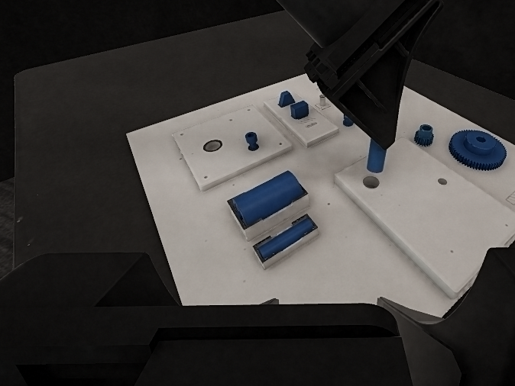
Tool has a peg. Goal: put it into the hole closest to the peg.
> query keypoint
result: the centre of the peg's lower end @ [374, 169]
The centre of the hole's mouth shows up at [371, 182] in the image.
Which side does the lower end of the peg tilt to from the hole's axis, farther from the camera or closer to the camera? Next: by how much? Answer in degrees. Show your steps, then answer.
If it were straight, the peg would be seen about 45° from end-on
It's seen about 61° from end-on
Its tail end leans 61 - 45 = 16° farther from the camera, so its lower end points closer to the camera
=> 16° closer
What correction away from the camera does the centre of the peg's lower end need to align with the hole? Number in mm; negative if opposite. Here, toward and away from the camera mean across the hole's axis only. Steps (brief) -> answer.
Lower end at [374, 169], hole at [371, 182]
Gap along the axis ≈ 24.4 mm
Pushed straight in, it lands at [372, 185]
Its miss has a component of 3.5 px closer to the camera
Scale that way ≈ 0.74 px/mm
Offset = 3.5 / 0.74 = 4.7 mm
=> 4.7
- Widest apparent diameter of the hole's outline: 17 px
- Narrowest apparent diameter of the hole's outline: 12 px
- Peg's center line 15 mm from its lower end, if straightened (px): [376, 157]
